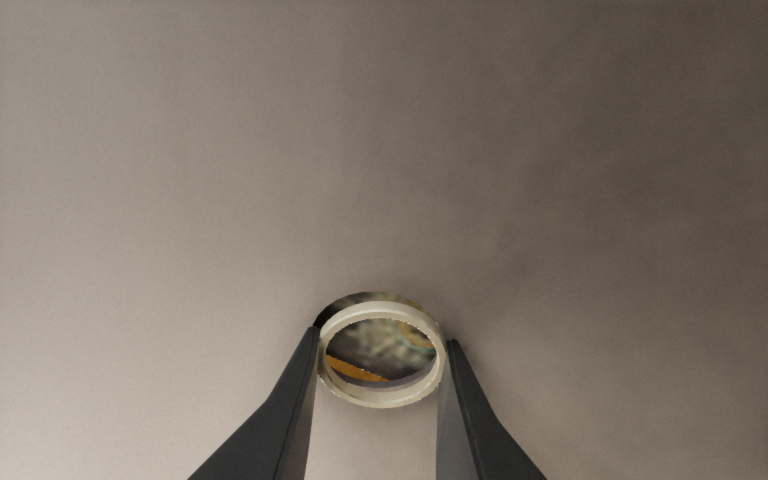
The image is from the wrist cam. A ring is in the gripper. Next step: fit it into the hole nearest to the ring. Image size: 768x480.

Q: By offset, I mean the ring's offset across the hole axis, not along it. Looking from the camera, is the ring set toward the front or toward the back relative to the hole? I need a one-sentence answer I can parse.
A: It is set toward the back.
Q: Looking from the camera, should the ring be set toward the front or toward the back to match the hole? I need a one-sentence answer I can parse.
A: It should be set toward the front.
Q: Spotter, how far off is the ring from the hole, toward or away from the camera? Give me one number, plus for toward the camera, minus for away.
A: -1.3 mm
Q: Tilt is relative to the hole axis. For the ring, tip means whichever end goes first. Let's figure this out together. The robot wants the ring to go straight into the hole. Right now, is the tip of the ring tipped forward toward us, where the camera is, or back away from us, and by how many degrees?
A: Back away from us, 2 degrees.
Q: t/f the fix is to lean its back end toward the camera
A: false
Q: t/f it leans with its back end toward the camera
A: true
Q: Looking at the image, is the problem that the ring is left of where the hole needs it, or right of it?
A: It's right of it.
